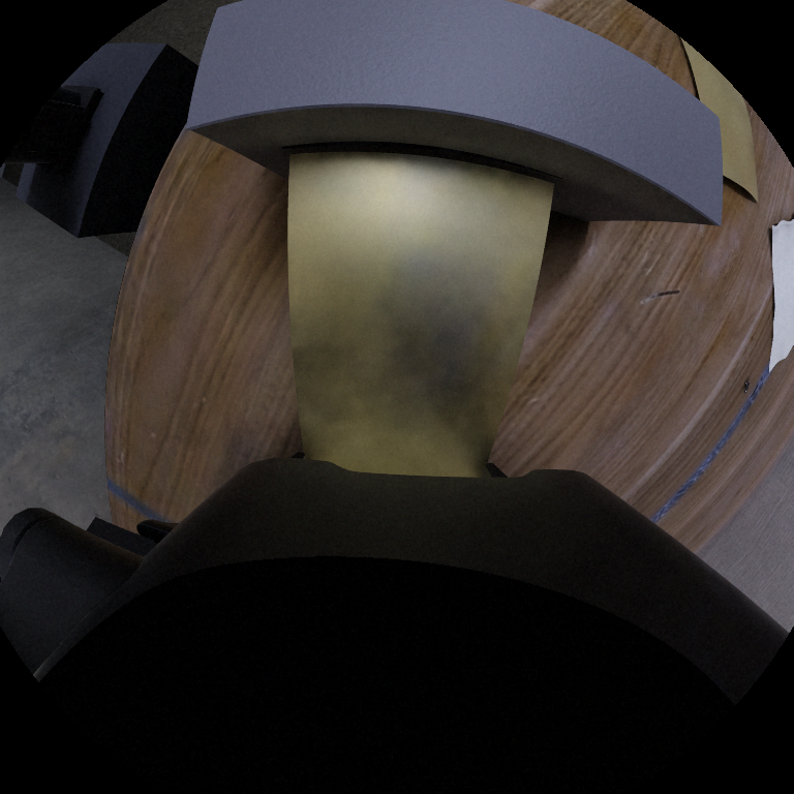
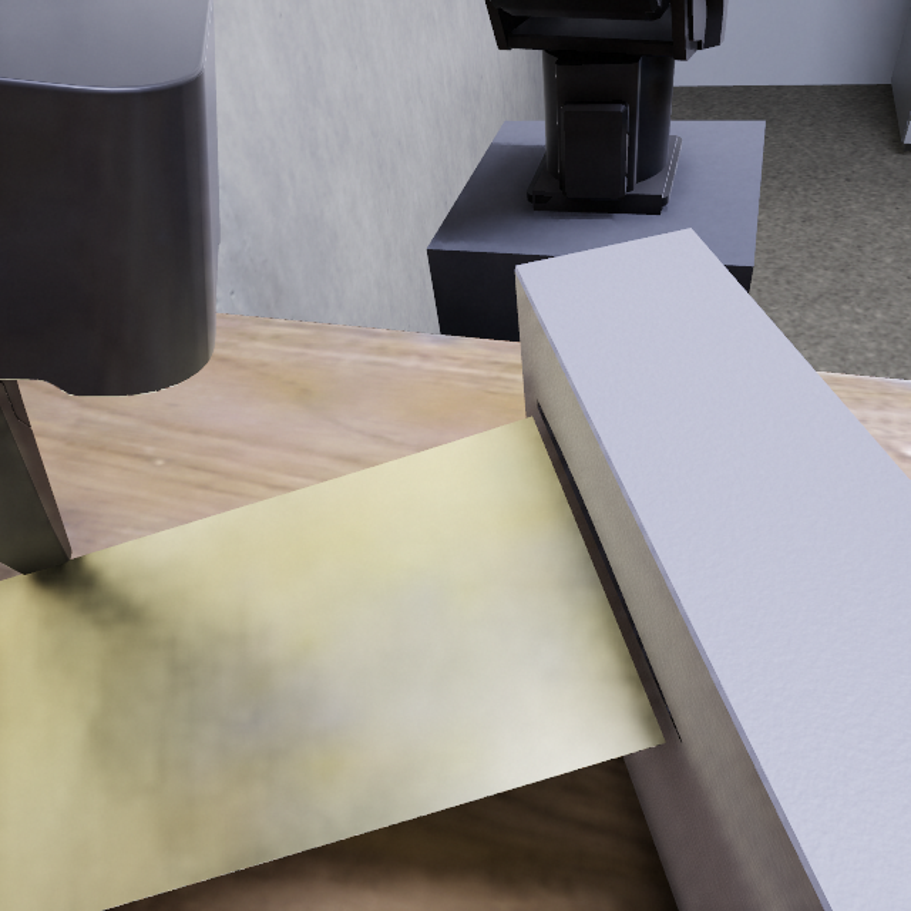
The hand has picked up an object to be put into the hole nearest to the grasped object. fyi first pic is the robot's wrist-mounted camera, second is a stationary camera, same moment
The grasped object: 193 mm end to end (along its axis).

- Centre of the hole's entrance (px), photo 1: (427, 147)
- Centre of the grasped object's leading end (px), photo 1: (427, 156)
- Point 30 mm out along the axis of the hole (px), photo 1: (418, 245)
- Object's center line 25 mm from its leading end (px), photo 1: (419, 235)
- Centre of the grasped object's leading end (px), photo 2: (587, 547)
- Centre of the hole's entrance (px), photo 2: (595, 534)
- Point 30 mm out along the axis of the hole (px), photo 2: (445, 570)
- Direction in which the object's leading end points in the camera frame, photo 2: [0.96, -0.29, -0.02]
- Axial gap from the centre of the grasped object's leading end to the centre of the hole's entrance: 2 mm
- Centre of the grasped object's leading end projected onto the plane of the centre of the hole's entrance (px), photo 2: (595, 545)
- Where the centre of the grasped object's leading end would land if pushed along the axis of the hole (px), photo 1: (427, 150)

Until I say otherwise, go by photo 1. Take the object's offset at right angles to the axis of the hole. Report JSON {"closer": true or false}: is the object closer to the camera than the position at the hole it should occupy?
{"closer": false}

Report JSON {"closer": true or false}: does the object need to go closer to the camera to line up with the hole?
{"closer": true}

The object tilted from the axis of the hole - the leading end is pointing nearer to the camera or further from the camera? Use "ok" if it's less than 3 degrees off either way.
Nearer

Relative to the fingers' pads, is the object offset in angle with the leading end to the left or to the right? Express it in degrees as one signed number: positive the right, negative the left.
0
